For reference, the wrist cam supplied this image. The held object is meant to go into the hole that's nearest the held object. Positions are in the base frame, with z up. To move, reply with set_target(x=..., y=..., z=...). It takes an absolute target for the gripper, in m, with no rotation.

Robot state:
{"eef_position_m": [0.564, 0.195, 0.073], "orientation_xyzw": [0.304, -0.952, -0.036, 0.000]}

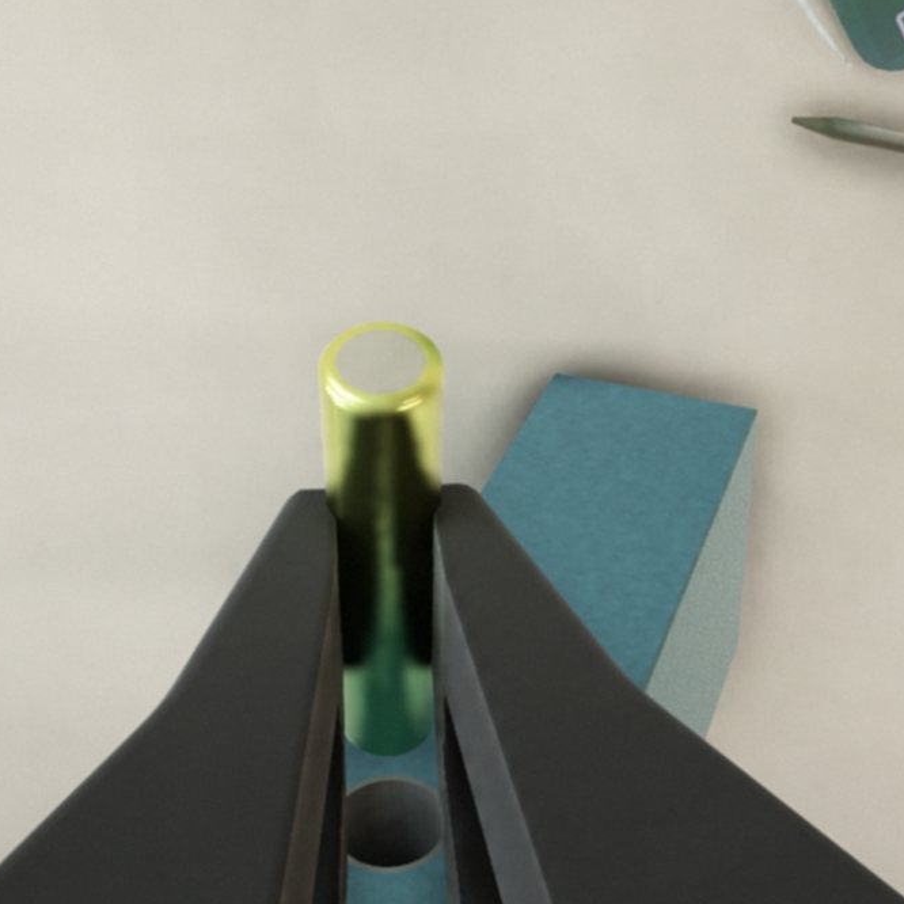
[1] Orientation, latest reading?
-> [0.304, -0.952, -0.036, 0.000]
